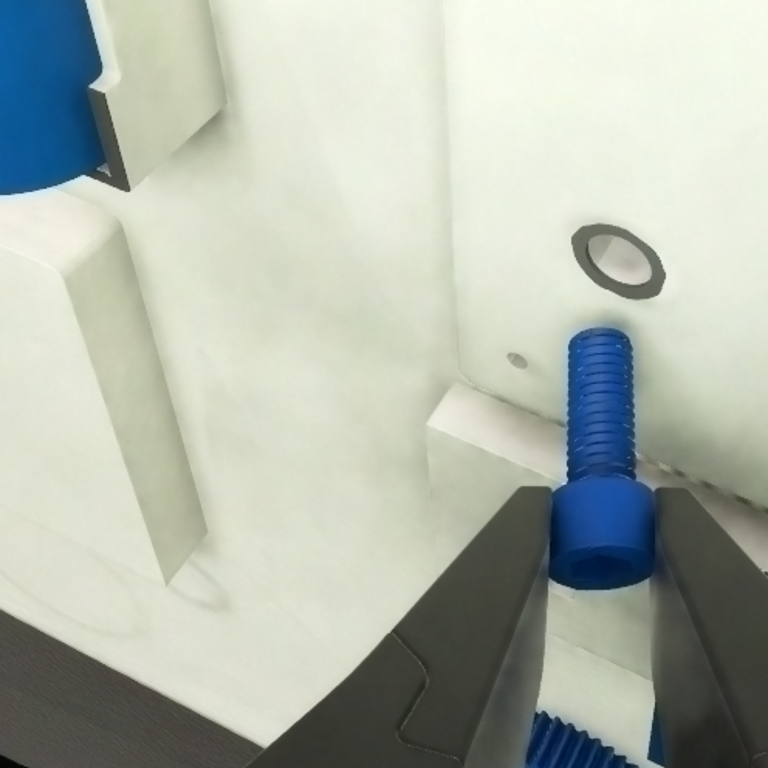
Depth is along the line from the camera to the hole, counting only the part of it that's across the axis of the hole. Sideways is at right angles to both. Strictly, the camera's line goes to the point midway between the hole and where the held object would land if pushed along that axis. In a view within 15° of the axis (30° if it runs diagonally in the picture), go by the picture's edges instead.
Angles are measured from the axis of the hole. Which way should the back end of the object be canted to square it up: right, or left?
It should be canted left.

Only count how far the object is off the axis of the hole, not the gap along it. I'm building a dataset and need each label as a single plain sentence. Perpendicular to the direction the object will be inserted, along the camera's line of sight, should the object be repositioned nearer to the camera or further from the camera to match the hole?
It should be repositioned nearer to the camera.
